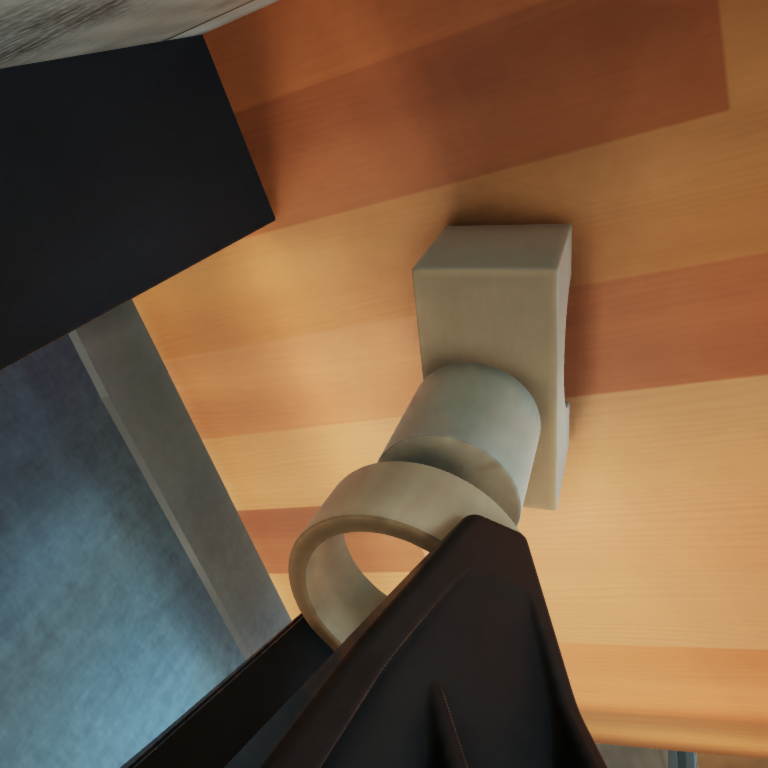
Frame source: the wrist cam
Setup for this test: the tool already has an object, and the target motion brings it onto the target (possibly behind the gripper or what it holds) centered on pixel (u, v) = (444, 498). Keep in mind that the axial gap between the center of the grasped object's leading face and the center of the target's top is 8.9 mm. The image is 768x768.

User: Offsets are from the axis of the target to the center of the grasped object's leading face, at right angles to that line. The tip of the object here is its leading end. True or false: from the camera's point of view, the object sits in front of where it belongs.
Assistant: False

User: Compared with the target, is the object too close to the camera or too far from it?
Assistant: Too far

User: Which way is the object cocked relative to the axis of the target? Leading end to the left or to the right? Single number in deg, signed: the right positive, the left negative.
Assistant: 5

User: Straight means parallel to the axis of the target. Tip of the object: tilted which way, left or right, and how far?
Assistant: 5° to the right

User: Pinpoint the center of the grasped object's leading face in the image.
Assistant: [424, 551]

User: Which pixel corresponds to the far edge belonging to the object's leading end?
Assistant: [399, 616]

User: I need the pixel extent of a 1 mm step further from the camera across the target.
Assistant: 4.0

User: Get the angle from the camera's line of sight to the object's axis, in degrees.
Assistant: 47 degrees

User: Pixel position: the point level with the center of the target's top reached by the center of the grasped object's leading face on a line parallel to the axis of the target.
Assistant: [436, 519]
